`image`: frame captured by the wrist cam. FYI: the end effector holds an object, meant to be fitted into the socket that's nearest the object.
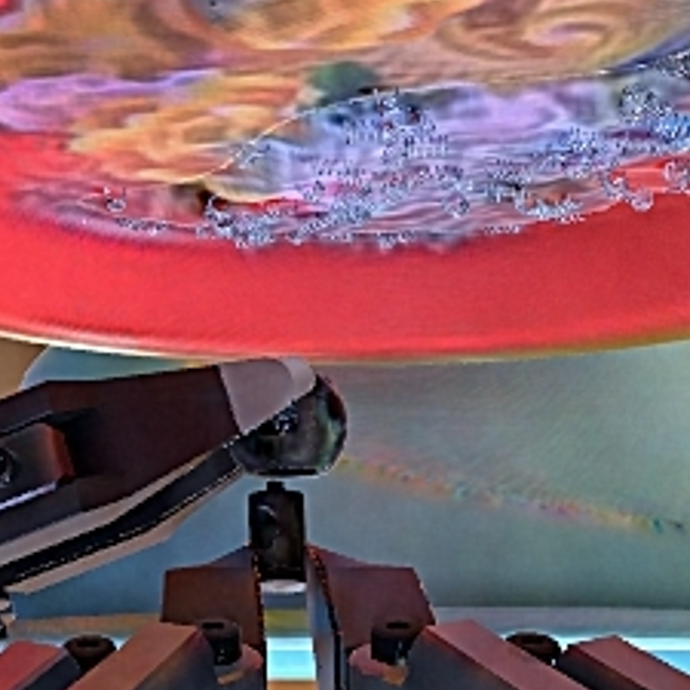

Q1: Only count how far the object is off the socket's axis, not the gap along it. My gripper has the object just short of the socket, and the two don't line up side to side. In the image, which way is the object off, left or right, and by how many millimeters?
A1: Left, 1.7 mm
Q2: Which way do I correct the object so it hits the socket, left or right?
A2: right
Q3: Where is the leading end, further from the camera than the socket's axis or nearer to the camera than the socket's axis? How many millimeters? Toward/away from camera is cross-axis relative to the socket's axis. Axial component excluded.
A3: Hard to tell from this view: probably between 5.0 mm nearer and 8.0 mm further. I'd look again from closer, or from another side.
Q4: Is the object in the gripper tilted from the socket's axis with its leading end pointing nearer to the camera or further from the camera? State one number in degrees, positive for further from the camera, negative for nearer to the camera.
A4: 7
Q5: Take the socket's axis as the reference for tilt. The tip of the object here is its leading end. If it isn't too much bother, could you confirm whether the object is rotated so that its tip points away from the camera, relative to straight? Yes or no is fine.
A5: Yes
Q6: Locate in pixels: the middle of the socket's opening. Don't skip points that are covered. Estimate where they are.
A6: (287, 472)
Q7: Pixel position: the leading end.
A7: (275, 482)
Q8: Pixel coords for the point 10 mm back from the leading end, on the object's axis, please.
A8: (277, 549)
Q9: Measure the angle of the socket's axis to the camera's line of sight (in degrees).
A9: 82
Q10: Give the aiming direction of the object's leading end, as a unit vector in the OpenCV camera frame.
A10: [0.00, -0.92, 0.40]
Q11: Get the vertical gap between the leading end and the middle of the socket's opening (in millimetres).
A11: 1.0
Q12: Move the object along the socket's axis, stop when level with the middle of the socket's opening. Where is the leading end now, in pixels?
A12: (275, 475)
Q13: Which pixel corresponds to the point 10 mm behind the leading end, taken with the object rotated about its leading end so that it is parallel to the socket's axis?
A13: (277, 551)
